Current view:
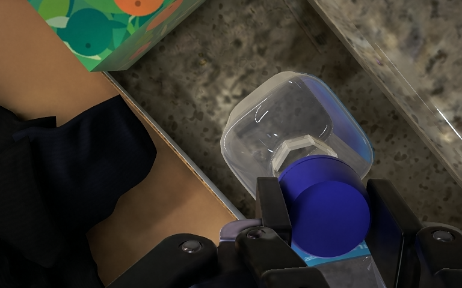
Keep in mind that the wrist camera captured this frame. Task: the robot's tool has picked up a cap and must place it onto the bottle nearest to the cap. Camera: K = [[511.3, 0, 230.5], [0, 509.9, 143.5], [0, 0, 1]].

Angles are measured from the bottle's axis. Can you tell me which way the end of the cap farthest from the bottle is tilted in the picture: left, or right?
Right

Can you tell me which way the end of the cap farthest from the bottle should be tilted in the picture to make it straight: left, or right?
Left

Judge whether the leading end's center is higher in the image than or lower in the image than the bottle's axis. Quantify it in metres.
0.0044 m lower

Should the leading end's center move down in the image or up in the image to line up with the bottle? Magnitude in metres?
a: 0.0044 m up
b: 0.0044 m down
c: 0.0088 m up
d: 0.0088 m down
a

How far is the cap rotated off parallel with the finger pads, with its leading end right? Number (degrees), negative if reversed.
0.1

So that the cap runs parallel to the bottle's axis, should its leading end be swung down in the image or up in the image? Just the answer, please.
Down

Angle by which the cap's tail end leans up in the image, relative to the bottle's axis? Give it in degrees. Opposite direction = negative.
-3.3
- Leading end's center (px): [317, 197]
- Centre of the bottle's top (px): [308, 175]
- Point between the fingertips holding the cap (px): [320, 205]
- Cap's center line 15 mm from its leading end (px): [325, 212]
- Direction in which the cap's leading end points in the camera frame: [0.00, -0.22, 0.98]
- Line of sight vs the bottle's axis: 14.2 degrees

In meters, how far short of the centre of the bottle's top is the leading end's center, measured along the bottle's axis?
Hard to tell from nearly end-on: probably 0.0080 to 0.0290 m. A side view would settle it.
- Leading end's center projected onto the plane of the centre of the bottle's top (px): [311, 186]
